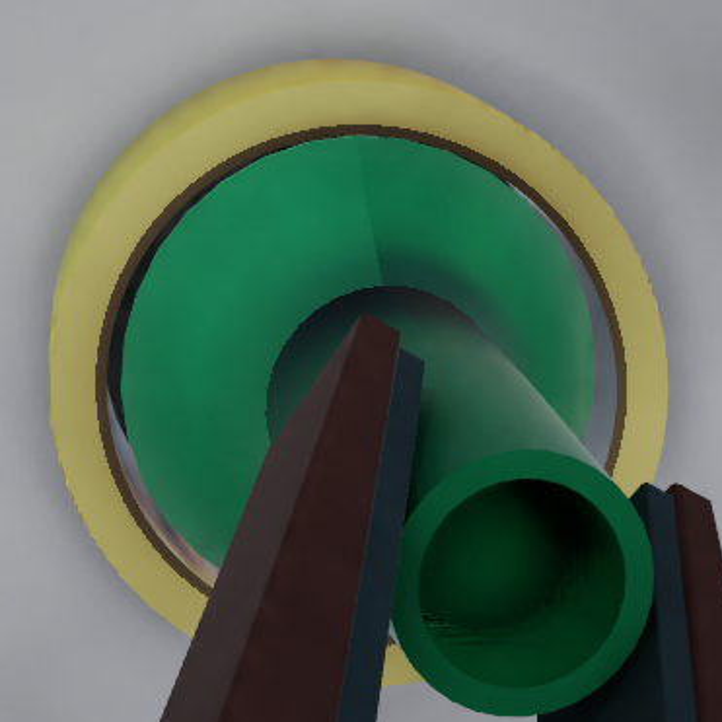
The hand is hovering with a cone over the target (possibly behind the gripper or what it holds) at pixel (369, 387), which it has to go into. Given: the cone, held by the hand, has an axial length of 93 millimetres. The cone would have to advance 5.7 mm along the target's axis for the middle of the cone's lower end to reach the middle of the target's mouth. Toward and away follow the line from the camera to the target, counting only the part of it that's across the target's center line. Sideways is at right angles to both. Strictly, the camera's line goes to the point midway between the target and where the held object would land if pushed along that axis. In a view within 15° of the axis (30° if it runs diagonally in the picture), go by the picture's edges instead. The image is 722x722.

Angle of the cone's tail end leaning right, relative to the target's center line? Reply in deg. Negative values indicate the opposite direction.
2
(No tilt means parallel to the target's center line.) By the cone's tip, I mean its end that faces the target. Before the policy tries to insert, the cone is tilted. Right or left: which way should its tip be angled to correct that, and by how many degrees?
Right, 2 degrees
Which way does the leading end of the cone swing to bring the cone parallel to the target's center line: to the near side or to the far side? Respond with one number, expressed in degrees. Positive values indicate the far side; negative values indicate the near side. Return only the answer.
-2
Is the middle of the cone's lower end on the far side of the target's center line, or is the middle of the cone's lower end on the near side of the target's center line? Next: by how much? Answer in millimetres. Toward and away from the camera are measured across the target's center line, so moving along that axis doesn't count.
4.6 mm to the near side
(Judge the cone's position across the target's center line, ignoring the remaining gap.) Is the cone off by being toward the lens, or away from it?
Toward the lens, 4.6 mm.
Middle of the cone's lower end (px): (359, 371)
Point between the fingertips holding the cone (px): (484, 495)
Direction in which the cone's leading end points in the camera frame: [-0.12, -0.04, 0.99]
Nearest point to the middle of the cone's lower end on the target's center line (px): (374, 397)
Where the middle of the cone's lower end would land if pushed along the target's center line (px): (354, 361)
